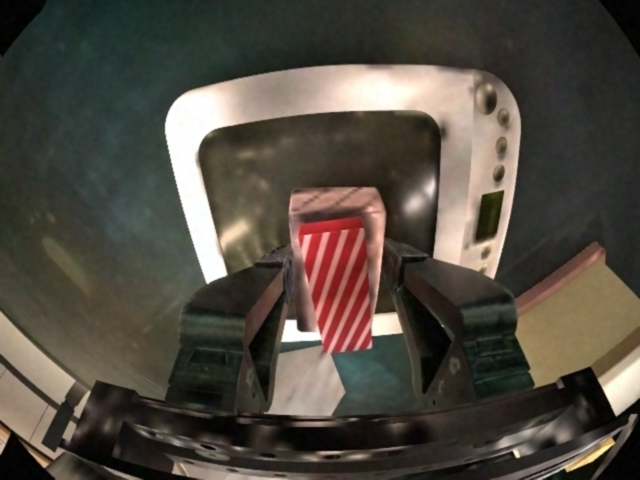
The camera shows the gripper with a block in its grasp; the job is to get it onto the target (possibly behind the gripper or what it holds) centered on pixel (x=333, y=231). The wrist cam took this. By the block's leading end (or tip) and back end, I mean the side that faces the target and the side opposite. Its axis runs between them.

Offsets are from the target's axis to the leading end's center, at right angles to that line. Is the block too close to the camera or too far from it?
Too far

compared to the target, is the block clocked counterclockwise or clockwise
clockwise

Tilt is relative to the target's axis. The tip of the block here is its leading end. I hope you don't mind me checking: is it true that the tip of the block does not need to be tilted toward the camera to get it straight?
Yes
